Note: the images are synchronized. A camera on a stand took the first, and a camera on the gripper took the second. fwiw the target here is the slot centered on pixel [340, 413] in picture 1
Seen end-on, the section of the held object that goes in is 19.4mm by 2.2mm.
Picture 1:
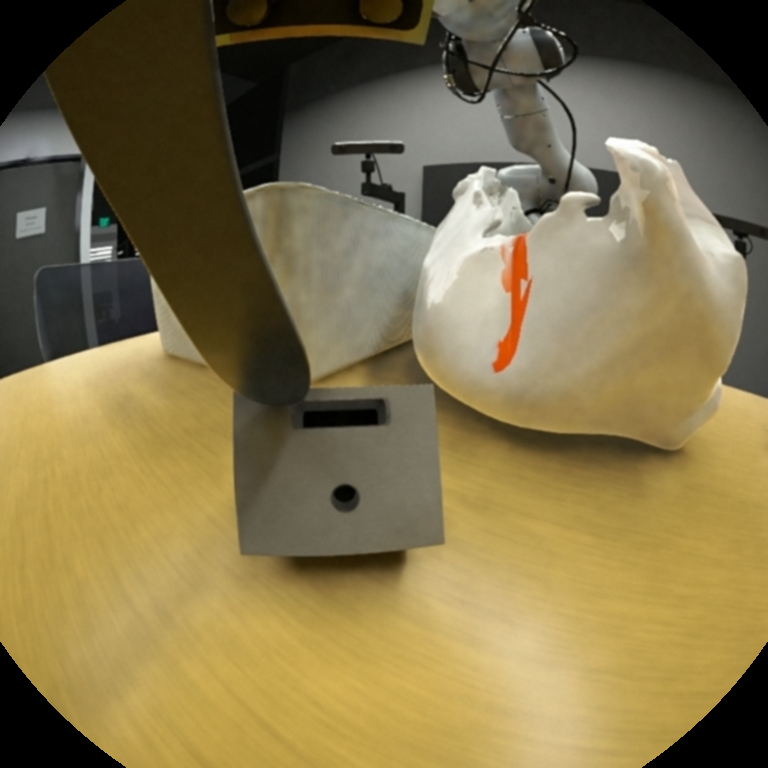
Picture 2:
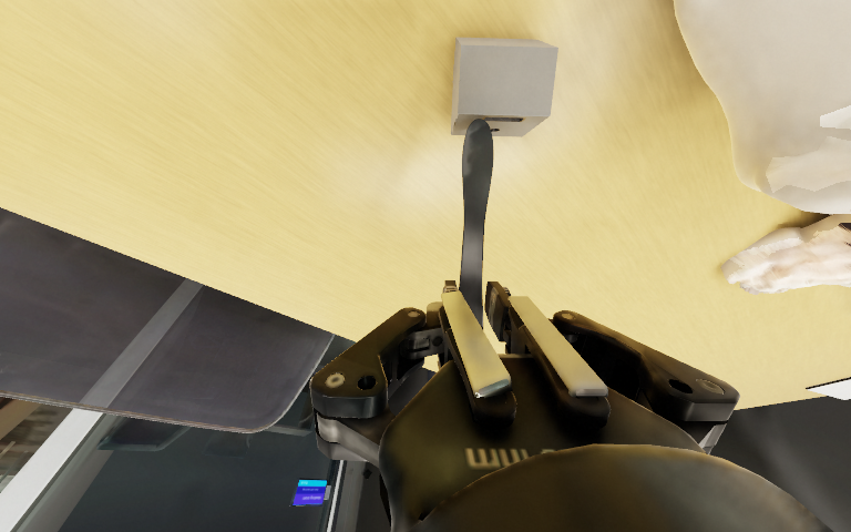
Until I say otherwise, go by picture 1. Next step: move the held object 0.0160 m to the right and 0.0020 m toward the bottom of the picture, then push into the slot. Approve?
Not yet. Swing the held object's rear end 7° toward the bottom of the picture, pivoting on its leading end. Then make that move, and slide it straight in.
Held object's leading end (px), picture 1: (281, 402)
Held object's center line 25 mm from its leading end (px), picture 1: (257, 365)
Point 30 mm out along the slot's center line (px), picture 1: (341, 388)
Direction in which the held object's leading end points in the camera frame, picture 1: [-0.12, 0.34, 0.93]
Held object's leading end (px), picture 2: (479, 119)
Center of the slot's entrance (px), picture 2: (503, 119)
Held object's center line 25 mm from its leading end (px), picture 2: (477, 160)
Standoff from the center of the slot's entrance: 0.0013 m
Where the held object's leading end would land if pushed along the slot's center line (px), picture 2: (479, 117)
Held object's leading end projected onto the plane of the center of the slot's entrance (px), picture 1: (281, 403)
